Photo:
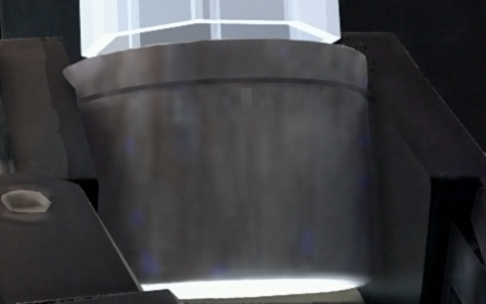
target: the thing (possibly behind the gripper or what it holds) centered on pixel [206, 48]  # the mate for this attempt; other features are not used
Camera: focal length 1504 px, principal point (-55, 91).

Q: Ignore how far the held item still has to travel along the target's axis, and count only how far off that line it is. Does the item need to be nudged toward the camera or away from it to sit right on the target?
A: Toward it
